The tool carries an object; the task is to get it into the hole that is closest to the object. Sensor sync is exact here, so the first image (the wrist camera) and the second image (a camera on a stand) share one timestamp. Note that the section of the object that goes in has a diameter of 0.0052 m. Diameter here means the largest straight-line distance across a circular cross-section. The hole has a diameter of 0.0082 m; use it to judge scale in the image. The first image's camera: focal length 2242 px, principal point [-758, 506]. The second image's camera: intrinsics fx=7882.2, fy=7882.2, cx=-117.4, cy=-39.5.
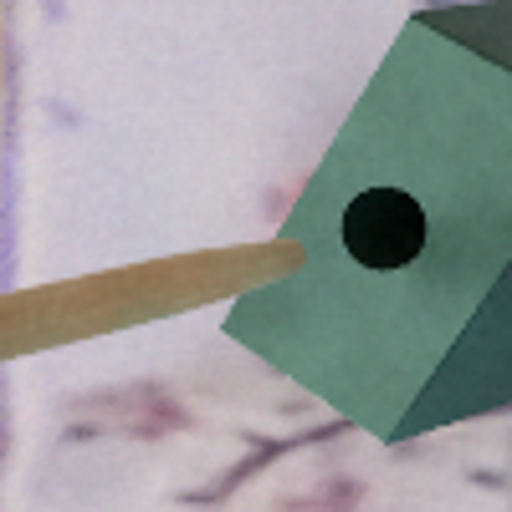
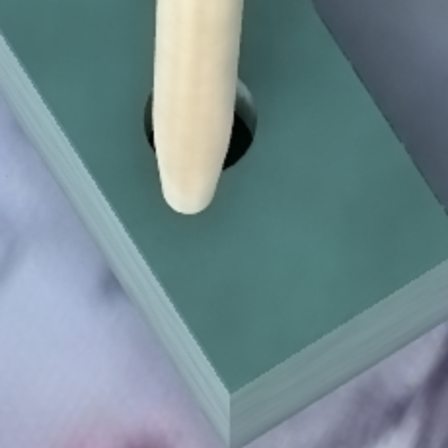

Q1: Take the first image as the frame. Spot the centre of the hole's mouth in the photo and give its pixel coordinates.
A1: [383, 228]
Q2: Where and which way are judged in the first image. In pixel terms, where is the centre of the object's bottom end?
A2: [291, 255]
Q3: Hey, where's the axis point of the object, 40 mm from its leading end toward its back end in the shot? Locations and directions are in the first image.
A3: [76, 309]
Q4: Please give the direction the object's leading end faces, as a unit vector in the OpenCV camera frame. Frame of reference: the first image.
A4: [0.75, -0.19, 0.63]
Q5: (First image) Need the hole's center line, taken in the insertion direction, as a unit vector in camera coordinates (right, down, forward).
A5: [0.80, -0.19, 0.57]
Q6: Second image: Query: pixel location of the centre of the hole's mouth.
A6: [200, 119]
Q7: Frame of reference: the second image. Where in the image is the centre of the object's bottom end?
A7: [188, 191]
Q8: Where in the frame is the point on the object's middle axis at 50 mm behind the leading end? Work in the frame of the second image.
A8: [198, 24]
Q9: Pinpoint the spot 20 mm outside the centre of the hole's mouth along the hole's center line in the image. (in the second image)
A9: [199, 74]
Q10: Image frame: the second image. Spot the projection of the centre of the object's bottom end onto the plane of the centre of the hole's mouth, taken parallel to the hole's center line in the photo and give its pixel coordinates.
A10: [188, 203]
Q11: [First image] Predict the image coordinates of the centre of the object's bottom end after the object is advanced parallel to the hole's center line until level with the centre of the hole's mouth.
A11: [322, 248]
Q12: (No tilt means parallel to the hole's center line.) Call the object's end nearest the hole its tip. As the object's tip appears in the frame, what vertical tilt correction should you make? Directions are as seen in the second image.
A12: Tip tilted up
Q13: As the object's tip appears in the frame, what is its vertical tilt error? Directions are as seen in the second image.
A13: Tip tilted down
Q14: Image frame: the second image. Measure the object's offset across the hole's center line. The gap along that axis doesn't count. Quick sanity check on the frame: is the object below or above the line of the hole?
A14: Below
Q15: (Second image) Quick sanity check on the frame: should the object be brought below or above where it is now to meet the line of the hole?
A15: Above
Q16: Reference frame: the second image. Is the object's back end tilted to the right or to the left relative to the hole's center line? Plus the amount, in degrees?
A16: right, 1 deg
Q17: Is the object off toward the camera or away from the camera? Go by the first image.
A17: away from the camera
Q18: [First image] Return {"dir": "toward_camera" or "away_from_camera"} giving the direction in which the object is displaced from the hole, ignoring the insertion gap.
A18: {"dir": "away_from_camera"}
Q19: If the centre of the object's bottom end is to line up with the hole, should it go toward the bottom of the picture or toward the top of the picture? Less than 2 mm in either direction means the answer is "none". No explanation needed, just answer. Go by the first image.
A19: none
